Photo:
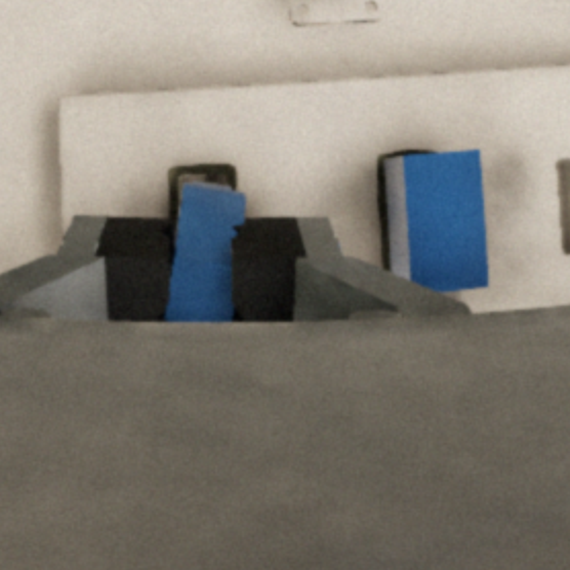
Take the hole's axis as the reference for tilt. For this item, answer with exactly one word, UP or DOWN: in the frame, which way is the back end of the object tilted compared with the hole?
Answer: DOWN
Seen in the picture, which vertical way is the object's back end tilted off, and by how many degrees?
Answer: Down, 14°
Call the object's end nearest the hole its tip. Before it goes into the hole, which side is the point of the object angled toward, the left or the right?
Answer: It's angled toward the left.
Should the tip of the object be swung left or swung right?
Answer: It should be swung right.
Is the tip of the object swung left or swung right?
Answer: It's swung left.
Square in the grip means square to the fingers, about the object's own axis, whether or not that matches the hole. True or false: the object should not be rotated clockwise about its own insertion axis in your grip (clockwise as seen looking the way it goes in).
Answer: True
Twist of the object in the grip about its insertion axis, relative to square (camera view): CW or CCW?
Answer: CW
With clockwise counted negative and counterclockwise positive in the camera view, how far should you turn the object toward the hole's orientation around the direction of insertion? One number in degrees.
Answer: +13°
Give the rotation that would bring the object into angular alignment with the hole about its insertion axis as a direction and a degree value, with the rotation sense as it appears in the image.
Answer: anticlockwise 13 deg
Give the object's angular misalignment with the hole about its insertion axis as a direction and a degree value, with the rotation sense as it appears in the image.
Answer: clockwise 13 deg
